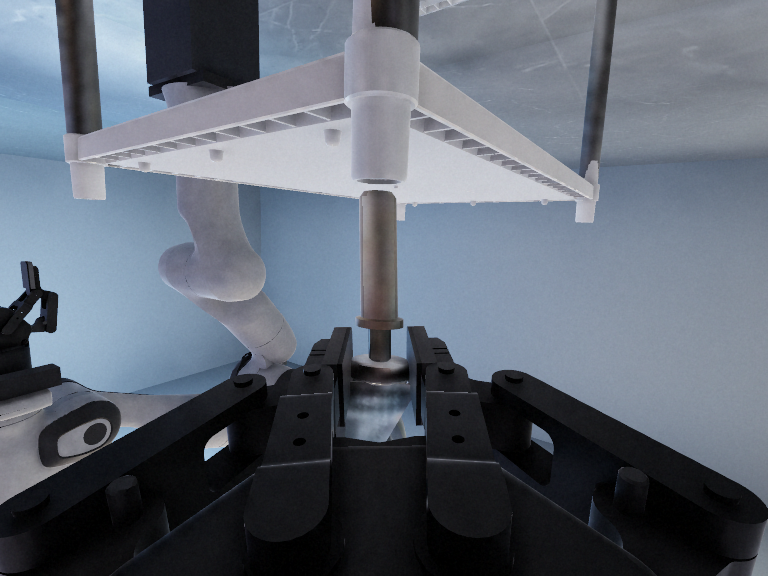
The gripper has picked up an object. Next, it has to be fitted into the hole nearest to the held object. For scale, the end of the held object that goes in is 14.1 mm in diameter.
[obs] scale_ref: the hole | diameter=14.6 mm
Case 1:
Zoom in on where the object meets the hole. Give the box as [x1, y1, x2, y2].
[270, 170, 450, 350]
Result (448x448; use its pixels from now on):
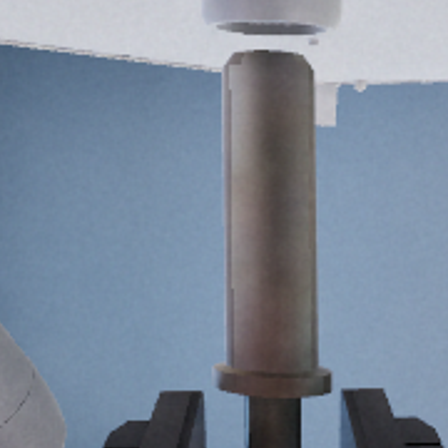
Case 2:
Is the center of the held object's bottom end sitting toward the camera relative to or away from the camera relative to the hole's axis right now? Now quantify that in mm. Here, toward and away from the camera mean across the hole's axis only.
Unclear from this view: somewhere between 7.0 mm toward and 6.0 mm away. A closer look or another angle would help.
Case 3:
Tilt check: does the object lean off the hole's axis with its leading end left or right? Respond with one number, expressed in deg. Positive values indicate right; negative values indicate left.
0
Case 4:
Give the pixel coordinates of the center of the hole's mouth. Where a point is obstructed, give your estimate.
(271, 29)
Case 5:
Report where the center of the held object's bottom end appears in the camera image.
(268, 53)
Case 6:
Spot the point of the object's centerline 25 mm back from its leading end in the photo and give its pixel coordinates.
(264, 221)
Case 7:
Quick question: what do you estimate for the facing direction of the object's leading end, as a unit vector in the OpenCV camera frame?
[0.02, -0.99, -0.15]
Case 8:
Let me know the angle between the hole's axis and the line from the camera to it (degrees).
83
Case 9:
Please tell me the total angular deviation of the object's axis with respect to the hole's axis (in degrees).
1
